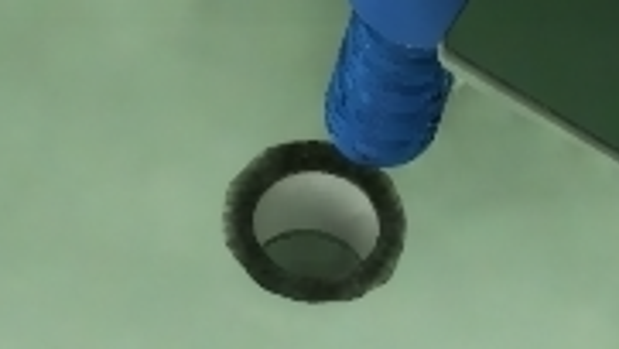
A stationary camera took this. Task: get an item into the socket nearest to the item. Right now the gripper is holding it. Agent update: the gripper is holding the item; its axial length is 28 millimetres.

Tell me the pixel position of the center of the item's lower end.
(379, 117)
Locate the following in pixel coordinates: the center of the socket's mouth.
(316, 222)
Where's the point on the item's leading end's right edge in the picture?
(436, 128)
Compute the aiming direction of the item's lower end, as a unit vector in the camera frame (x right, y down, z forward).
[-0.14, 0.42, 0.90]
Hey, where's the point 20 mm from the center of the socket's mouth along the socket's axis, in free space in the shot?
(338, 75)
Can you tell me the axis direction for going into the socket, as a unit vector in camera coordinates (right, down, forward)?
[-0.06, 0.43, 0.90]
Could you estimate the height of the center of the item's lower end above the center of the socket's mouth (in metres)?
0.0078 m
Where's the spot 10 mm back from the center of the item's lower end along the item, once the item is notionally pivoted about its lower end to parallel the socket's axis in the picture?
(391, 42)
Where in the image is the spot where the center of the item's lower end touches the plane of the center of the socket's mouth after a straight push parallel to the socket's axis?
(370, 173)
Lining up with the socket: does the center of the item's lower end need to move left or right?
left
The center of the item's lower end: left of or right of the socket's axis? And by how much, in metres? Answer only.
right, 0.0032 m
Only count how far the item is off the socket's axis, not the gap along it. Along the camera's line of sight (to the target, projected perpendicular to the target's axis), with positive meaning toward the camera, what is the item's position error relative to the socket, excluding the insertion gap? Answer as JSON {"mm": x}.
{"mm": -4.4}
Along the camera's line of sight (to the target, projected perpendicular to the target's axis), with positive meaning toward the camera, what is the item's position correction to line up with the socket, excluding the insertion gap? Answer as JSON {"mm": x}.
{"mm": 4.4}
